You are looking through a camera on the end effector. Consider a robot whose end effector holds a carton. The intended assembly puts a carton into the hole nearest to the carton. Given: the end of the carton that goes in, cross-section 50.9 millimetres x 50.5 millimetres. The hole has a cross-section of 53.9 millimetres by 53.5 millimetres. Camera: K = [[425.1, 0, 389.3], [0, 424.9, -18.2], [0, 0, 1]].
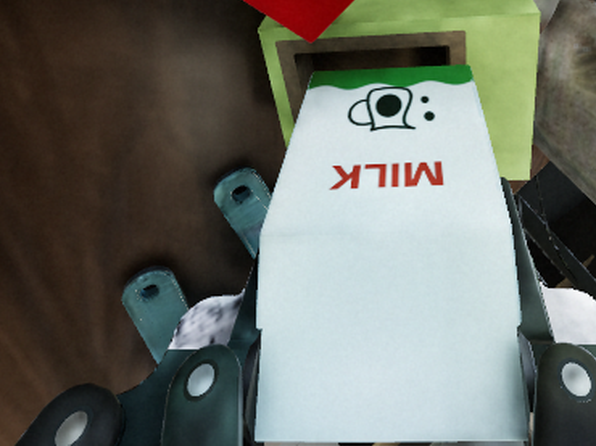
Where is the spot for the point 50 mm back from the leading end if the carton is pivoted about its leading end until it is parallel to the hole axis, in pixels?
(392, 281)
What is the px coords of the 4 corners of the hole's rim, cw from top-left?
(293, 53), (449, 45), (453, 164), (317, 169)
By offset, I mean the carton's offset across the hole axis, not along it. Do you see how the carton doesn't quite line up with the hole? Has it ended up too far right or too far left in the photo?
It's ended up too far right.
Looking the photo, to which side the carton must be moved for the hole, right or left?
Left
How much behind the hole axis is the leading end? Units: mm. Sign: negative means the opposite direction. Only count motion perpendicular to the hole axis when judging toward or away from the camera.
-2.5
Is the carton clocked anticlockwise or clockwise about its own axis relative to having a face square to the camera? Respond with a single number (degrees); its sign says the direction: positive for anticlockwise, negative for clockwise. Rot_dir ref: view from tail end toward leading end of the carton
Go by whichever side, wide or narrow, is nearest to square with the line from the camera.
5
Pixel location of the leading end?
(396, 127)
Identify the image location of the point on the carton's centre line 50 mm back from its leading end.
(392, 284)
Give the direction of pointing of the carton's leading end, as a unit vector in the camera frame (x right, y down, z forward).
[0.03, -0.43, 0.90]
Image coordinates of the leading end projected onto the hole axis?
(376, 132)
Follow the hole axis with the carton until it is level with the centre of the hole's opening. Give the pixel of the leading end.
(396, 107)
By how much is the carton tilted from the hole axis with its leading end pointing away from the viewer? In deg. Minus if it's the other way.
-1
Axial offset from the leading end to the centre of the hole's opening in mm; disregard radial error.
9.9 mm
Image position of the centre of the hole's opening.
(378, 112)
